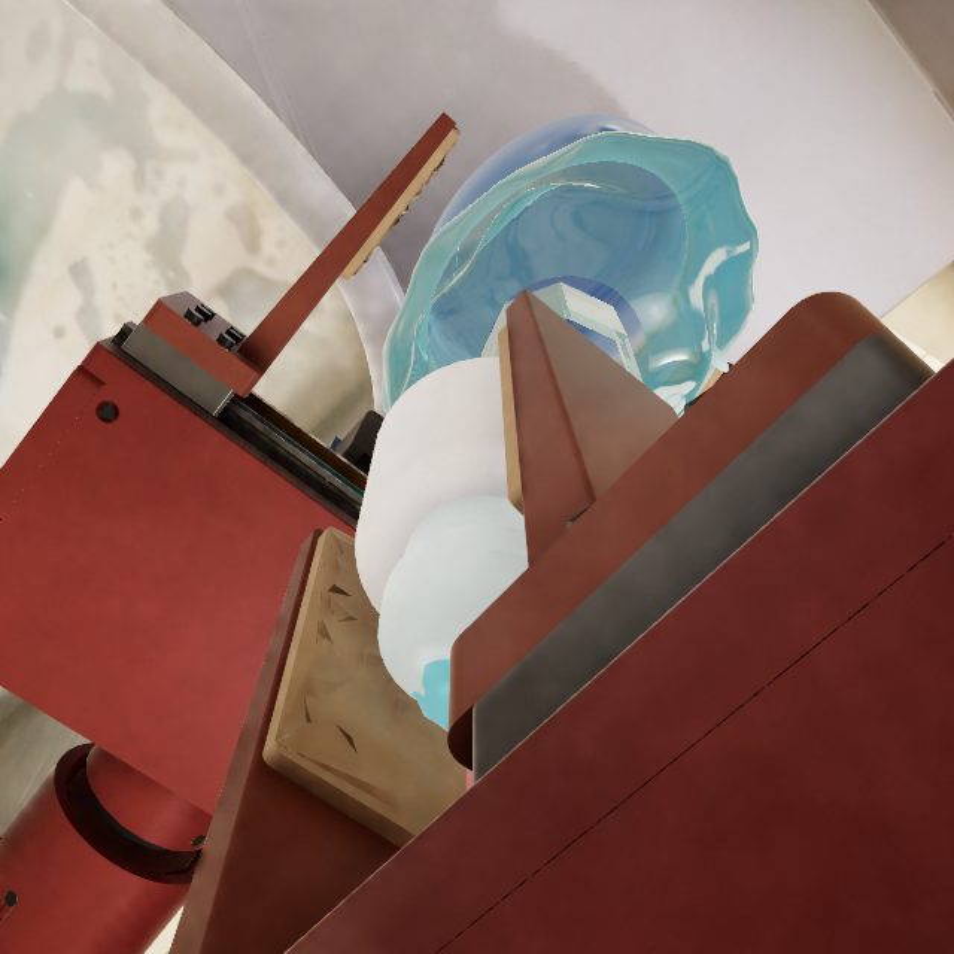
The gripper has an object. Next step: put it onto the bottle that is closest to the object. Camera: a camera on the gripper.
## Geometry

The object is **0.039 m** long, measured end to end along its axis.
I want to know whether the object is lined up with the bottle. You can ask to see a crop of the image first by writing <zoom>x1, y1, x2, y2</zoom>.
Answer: <zoom>240, 220, 700, 680</zoom>
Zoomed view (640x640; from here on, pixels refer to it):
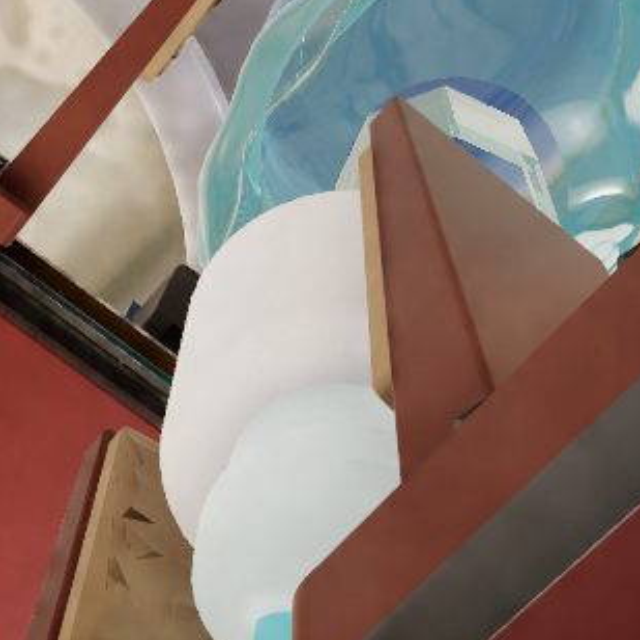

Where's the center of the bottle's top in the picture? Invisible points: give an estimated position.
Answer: (448, 238)

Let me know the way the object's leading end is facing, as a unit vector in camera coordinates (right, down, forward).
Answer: [0.01, -0.47, 0.88]

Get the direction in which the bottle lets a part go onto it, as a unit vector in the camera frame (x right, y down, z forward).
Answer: [0.02, -0.38, 0.92]

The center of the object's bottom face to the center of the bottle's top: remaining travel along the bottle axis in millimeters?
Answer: 28 mm

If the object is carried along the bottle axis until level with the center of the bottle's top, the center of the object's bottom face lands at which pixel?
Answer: (354, 253)

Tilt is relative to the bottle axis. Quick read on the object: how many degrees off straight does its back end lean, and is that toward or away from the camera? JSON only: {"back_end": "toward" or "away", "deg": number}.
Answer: {"back_end": "away", "deg": 5}

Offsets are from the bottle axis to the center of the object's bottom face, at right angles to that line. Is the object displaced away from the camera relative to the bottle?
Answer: Yes

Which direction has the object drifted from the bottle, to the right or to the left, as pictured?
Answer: It has drifted to the left.

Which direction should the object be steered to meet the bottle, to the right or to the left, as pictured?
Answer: It should be steered to the right.
